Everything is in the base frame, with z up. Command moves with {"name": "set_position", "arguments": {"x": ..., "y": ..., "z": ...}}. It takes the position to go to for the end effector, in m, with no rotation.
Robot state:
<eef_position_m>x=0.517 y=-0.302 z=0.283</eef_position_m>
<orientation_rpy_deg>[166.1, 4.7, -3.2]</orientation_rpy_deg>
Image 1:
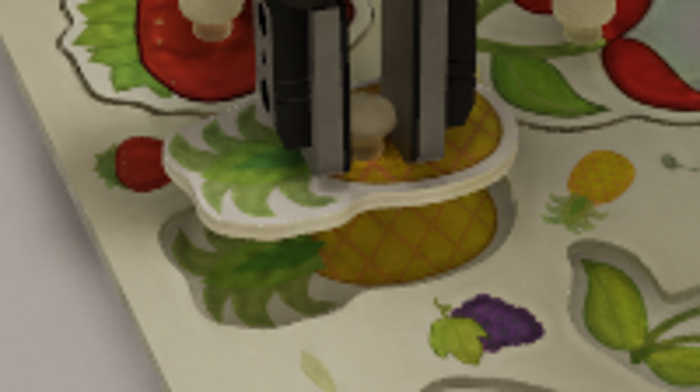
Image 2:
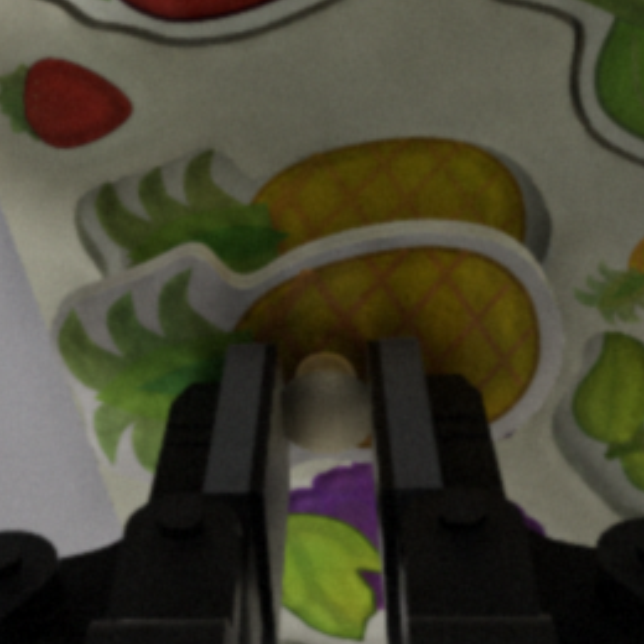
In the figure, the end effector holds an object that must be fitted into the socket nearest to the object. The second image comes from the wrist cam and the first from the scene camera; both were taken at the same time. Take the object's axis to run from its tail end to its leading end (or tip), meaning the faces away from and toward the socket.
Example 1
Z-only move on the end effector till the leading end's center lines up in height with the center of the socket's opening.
{"name": "set_position", "arguments": {"x": 0.517, "y": -0.302, "z": 0.263}}
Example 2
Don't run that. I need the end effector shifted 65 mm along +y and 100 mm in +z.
{"name": "set_position", "arguments": {"x": 0.517, "y": -0.237, "z": 0.383}}
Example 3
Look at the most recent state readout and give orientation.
[166.1, 4.7, -3.2]
